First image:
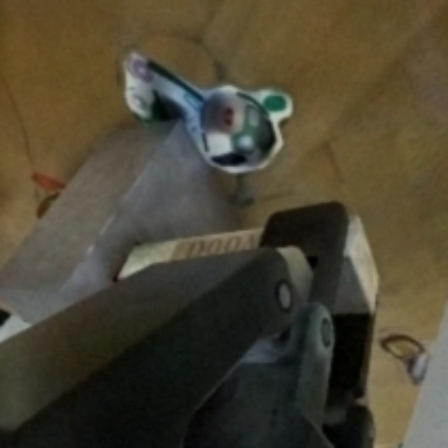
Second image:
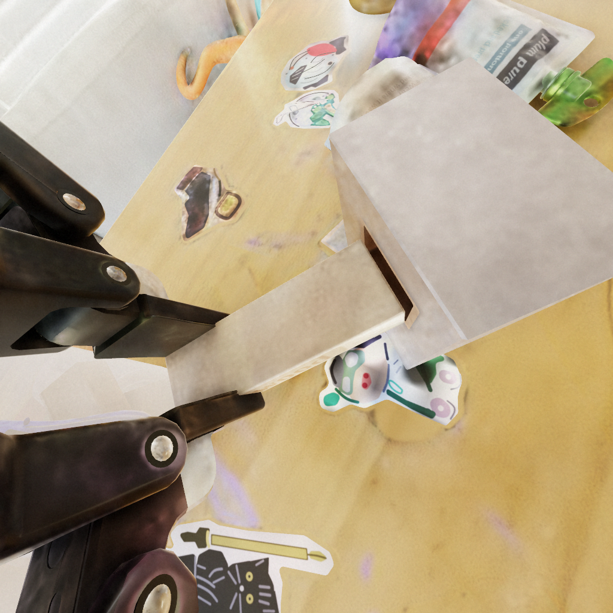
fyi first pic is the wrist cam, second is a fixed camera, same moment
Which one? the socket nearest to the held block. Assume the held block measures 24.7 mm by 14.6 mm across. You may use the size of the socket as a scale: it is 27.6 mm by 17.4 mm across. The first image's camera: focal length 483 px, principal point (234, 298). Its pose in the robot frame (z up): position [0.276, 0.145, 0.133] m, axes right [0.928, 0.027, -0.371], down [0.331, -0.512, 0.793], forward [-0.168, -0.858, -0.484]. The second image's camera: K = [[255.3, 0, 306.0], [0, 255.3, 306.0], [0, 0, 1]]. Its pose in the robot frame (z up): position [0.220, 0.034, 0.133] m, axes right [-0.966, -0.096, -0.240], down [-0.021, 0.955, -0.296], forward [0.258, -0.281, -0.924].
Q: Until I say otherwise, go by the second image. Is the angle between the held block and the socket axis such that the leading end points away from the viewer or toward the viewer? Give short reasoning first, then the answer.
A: If it were straight, the held block would be seen about 78° from end-on
It's seen about 84° from end-on
Its tail end leans 84 - 78 = 6° away from the viewer, so its leading end points toward the viewer
Answer: toward
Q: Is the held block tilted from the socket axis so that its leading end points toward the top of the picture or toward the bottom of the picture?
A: up
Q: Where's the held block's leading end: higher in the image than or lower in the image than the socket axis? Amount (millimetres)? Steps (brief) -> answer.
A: Leading end at (383, 281), socket at (385, 275)
Gap along the axis ≈ 1.6 mm
Pushed straight in, it lands at (388, 278)
Its miss has a component of 4.9 px toward the bottom of the picture
Scale that way ≈ 3.37 px/mm
Offset = 4.9 / 3.37 = 1.5 mm
Answer: lower, 1.5 mm
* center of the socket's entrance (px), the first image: (147, 285)
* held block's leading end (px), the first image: (145, 285)
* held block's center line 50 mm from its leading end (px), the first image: (278, 274)
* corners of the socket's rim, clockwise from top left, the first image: (137, 240), (177, 290), (156, 328), (111, 279)
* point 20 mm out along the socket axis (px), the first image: (192, 287)
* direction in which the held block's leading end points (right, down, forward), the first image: [-0.87, 0.05, 0.50]
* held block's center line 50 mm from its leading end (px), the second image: (245, 354)
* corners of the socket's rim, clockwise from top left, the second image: (363, 224), (413, 305), (405, 321), (365, 253)
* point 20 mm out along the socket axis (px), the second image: (325, 303)
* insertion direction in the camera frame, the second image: [0.90, -0.43, -0.09]
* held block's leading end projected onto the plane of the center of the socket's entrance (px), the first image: (142, 285)
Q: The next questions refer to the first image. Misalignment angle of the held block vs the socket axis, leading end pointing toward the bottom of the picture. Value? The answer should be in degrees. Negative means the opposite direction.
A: 6
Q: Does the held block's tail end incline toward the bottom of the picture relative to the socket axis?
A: no
